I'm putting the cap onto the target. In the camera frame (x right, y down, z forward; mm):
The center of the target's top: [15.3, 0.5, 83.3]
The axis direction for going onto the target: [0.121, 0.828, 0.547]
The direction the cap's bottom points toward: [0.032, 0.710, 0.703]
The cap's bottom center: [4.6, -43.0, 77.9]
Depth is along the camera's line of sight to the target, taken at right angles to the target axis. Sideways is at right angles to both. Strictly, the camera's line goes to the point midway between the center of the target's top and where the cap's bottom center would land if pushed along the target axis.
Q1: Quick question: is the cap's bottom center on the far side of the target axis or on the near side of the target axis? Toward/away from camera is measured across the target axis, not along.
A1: far side
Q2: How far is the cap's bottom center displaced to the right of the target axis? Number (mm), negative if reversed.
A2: -7
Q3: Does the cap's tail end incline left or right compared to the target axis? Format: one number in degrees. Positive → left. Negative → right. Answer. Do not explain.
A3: -5.9
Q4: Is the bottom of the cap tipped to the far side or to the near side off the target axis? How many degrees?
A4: 10.8° to the far side
